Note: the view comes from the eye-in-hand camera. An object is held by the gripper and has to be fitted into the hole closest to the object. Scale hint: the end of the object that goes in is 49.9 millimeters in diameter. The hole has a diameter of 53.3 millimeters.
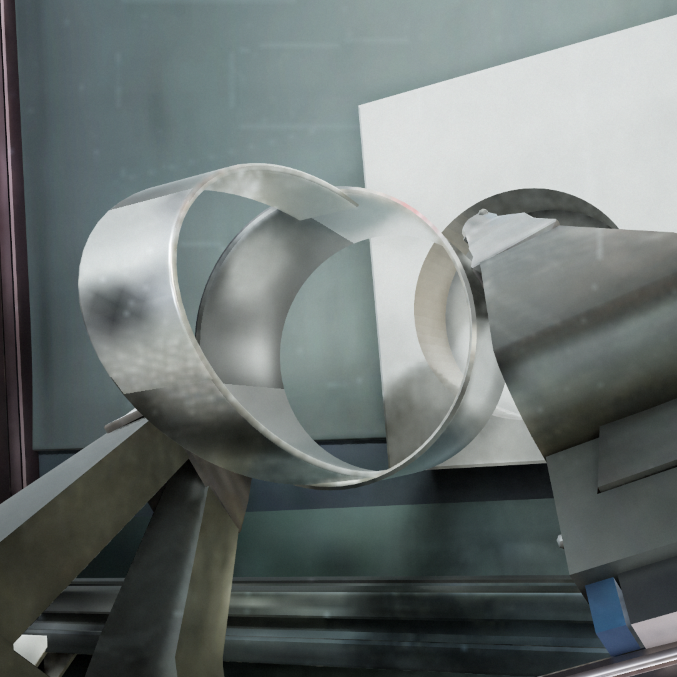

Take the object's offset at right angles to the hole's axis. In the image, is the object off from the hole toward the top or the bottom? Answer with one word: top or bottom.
bottom
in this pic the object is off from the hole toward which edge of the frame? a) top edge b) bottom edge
b
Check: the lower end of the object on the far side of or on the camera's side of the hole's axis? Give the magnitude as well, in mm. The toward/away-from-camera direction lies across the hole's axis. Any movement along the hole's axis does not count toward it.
far side, 15.6 mm
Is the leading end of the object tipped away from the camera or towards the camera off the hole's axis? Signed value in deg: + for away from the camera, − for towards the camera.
5
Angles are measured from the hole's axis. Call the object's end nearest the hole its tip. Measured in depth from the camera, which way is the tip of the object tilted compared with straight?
Away from the camera
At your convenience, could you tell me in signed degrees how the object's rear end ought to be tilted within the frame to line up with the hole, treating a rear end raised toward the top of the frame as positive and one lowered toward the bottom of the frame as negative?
-3°
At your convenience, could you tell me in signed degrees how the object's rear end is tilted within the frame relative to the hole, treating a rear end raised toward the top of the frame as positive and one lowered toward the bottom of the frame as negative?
+3°
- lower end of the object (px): x=386, y=352
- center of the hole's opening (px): x=521, y=303
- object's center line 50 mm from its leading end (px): x=273, y=322
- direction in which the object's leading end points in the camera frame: [0.34, 0.08, 0.94]
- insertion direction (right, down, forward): [0.43, 0.05, 0.90]
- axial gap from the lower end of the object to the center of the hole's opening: 31.3 mm
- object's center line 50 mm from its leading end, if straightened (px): x=243, y=333
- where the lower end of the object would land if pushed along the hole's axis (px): x=440, y=359
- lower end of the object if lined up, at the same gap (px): x=479, y=285
